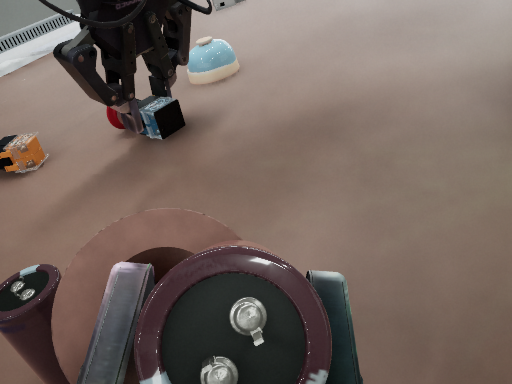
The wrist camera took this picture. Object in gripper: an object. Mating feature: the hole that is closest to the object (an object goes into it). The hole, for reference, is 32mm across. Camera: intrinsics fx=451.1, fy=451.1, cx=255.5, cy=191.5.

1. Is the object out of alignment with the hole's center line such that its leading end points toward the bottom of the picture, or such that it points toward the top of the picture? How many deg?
23° up

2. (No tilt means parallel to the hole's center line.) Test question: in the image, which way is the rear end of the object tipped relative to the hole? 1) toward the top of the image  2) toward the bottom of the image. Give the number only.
2

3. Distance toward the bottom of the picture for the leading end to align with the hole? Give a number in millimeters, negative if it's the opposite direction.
-1.0

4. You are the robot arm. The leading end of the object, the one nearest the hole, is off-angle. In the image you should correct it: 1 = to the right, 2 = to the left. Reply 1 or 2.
2

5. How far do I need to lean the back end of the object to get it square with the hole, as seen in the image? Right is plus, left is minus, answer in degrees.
2°
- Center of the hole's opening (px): (162, 303)
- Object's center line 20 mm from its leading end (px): (235, 315)
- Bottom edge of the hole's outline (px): (156, 367)
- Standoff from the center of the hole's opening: 8.5 mm
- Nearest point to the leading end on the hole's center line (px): (158, 295)
